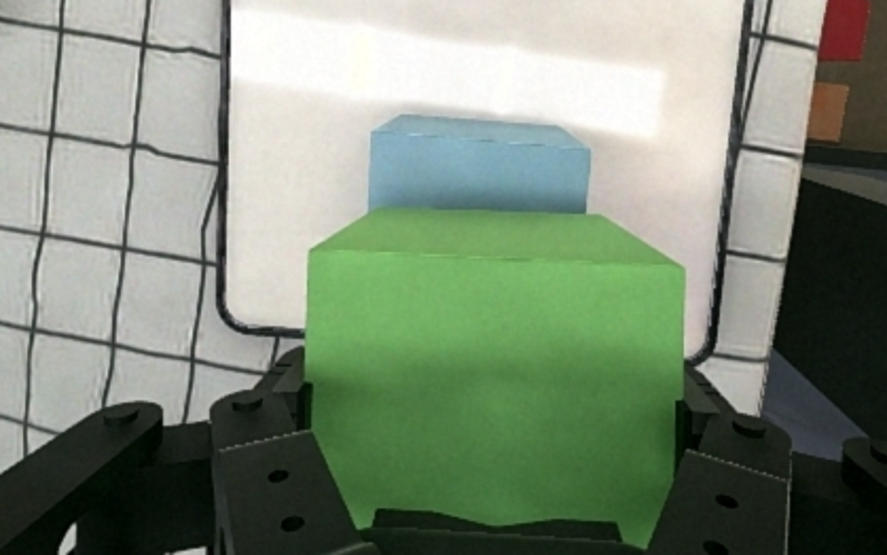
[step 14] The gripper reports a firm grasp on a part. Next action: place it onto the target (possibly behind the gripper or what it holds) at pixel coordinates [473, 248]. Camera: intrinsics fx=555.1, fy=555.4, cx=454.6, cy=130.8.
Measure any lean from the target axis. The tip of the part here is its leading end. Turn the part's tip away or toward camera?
toward

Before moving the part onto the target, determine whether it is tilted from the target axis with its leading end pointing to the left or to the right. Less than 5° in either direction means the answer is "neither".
neither

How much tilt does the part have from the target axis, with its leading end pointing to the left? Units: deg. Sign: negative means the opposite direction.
-1

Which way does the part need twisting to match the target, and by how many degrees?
Clockwise, 3°

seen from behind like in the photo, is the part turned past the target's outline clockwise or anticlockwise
anticlockwise

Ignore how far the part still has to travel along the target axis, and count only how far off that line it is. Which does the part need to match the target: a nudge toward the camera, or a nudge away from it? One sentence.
It needs a nudge toward the camera.
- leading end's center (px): x=485, y=321
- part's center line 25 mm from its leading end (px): x=486, y=352
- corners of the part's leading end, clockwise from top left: x=376, y=206, x=603, y=213, x=598, y=440, x=369, y=428
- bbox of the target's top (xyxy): [356, 129, 595, 364]
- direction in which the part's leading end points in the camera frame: [0.05, 0.02, 1.00]
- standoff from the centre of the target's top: 5.3 mm
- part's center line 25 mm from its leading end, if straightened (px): x=487, y=363
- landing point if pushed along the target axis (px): x=485, y=314
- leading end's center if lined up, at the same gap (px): x=472, y=254
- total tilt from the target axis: 7°
